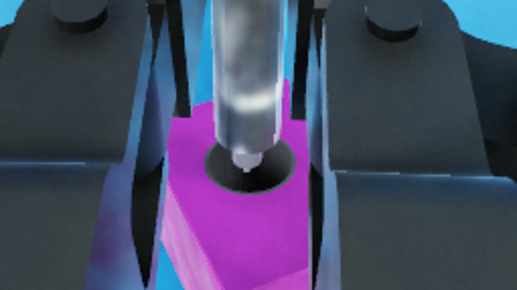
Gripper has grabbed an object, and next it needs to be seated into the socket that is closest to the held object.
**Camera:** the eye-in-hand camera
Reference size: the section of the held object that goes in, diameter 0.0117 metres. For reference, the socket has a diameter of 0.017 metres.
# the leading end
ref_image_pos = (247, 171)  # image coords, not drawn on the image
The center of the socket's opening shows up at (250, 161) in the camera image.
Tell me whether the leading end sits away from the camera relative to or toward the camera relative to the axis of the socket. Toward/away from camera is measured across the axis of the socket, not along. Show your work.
Leading end at (247, 171), socket at (250, 161)
Gap along the axis ≈ 5.0 mm
Pushed straight in, it lands at (247, 189)
Its miss has a component of 28.4 px toward the camera
Scale that way ≈ 3.64 px/mm
Offset = 28.4 / 3.64 = 7.8 mm
Answer: Toward

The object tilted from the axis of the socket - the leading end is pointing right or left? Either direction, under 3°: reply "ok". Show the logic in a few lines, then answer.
Leading end at (247, 171)
30 mm back along its center line: (248, 41)
If it were straight, that would be at (245, 39)
The difference has a component of 3.0 px right
At about 6.15 px/mm, that's 3.0 / 6.15 = 0.5 mm
Its rear end leans asin(0.5 / 30) = 1° that way, so its leading end points left
Answer: ok
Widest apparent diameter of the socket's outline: 85 px
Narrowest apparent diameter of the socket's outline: 59 px
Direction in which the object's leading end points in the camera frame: [0.00, 0.78, 0.63]
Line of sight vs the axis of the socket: 46°
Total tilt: 1°
